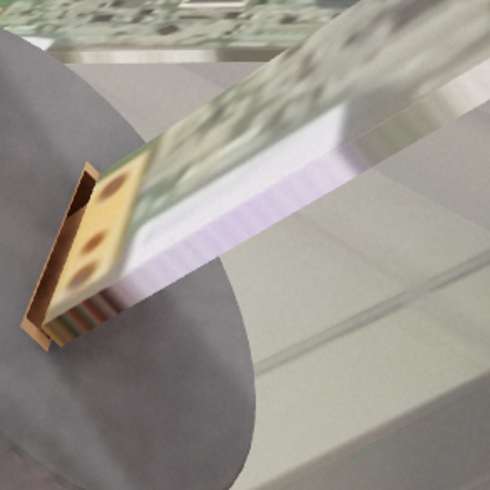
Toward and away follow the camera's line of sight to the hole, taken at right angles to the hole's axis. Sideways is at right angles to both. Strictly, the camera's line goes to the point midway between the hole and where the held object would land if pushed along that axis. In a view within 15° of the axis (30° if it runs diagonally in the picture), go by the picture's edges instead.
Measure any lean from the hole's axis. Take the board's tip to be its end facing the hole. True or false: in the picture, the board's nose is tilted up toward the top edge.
True
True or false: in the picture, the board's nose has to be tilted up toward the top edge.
False
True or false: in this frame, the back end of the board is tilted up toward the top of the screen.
False
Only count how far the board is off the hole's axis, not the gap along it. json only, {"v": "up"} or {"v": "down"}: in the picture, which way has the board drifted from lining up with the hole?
{"v": "down"}
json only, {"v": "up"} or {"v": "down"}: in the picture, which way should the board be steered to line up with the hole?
{"v": "up"}
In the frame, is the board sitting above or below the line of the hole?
Below
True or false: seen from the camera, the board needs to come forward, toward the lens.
False
